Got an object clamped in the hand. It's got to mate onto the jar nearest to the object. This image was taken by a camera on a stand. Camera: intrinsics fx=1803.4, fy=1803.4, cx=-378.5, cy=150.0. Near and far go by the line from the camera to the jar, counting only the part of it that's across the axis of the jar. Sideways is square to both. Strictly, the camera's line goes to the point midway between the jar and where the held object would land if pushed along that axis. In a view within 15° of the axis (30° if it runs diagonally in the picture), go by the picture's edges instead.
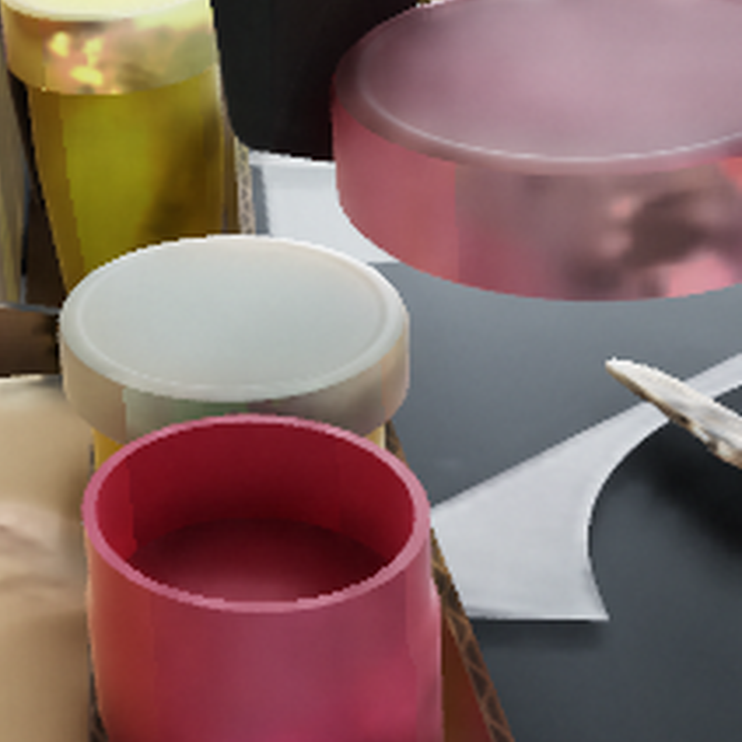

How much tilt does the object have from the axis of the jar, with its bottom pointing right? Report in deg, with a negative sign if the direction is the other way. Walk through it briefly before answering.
Bottom at x=578, y=183
10 mm back along its center line: x=578, y=49
If it were straight, that would be at x=580, y=46
The difference has a component of 2.2 px left
At about 17.32 px/mm, that's 2.2 / 17.32 = 0.1 mm
Its back end leans asin(0.1 / 10) = 1° that way, so its bottom points right
So: 1
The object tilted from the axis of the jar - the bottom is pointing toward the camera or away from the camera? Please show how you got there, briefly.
If it were straight, the object would be seen about 63° from end-on
It's seen about 61° from end-on
Its back end leans 63 - 61 = 2° toward the camera, so its bottom points away from the camera
So: Away
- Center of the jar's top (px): x=250, y=505
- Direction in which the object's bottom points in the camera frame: [0.22, 0.88, 0.41]
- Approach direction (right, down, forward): [0.20, 0.90, 0.39]
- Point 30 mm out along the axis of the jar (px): x=224, y=149
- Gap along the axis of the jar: 25.1 mm
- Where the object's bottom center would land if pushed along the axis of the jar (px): x=575, y=492
